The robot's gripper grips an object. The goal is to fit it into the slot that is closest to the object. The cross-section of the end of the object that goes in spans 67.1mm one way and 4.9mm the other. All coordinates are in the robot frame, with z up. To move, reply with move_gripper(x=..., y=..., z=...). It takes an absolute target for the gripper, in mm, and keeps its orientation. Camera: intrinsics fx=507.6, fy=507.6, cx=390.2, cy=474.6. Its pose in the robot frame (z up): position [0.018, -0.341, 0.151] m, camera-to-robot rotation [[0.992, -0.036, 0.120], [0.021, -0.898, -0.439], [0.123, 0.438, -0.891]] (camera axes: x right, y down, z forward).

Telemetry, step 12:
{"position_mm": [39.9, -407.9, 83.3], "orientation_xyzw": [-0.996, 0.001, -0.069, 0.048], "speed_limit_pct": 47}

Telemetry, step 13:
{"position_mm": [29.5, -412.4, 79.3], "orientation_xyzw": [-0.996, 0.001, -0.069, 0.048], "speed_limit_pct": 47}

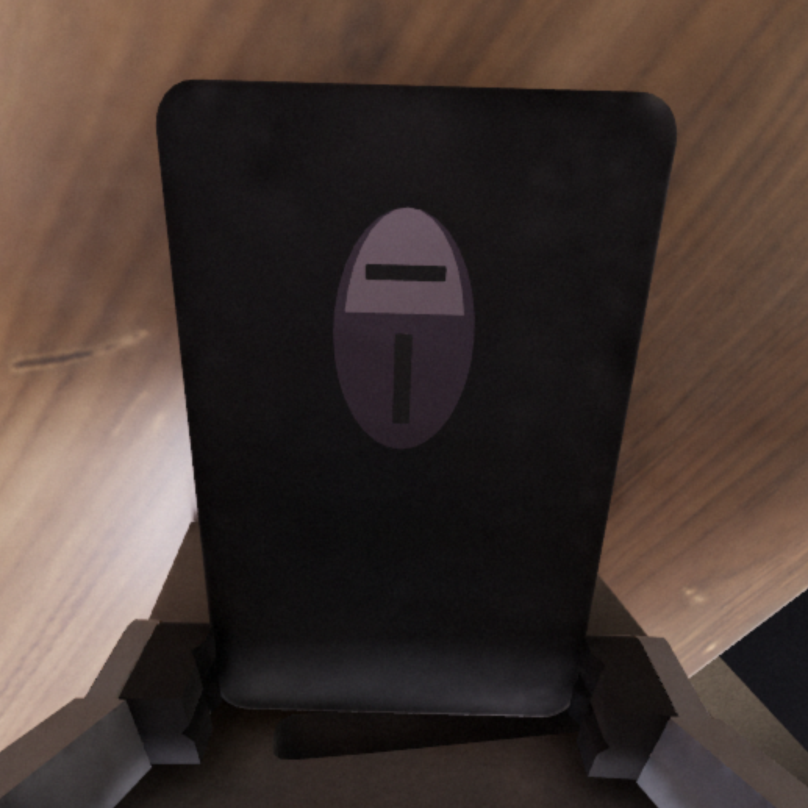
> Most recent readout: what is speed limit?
47%
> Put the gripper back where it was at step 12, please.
move_gripper(x=39.9, y=-407.9, z=83.3)
